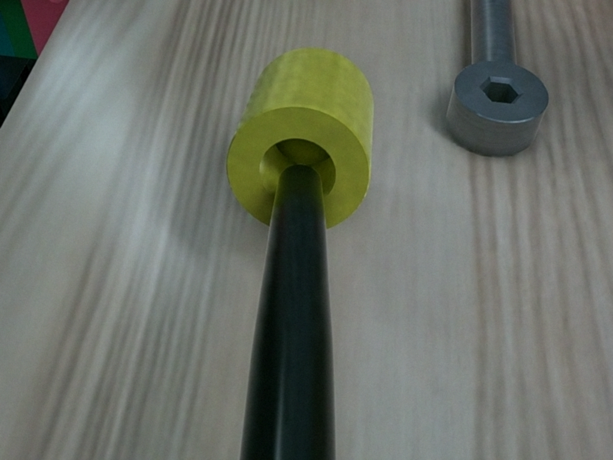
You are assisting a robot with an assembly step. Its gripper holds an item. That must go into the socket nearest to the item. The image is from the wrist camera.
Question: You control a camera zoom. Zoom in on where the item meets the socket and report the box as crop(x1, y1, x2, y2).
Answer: crop(200, 80, 410, 290)
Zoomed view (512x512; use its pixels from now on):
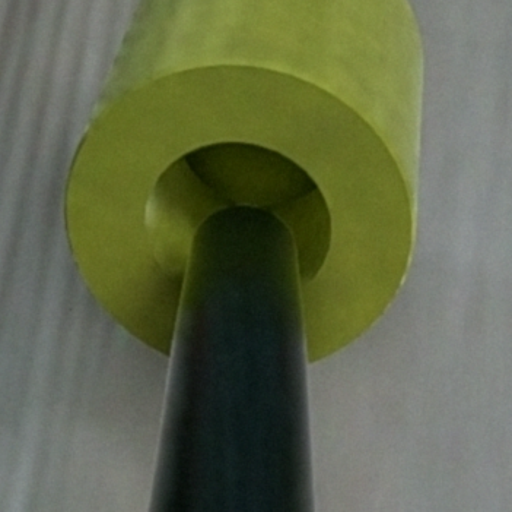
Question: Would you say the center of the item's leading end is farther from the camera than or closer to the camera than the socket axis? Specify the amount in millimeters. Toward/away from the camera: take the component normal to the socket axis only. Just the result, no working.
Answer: farther, 0.5 mm
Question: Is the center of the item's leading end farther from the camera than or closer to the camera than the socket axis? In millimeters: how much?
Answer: farther, 0.5 mm
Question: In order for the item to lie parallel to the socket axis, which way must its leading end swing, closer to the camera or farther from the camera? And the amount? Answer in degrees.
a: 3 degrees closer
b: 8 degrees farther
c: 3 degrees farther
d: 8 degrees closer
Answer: c
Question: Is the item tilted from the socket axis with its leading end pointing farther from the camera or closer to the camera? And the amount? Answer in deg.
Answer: closer, 3 degrees
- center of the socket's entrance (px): [237, 227]
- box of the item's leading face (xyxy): [193, 193, 294, 278]
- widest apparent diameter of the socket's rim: 187 px
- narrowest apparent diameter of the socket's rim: 163 px
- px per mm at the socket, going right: 13.1
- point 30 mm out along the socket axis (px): [185, 456]
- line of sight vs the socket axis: 29 degrees
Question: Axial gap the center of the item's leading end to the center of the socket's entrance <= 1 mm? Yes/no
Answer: yes
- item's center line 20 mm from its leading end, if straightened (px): [212, 380]
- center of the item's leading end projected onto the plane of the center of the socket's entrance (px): [244, 234]
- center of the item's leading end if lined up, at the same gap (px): [237, 229]
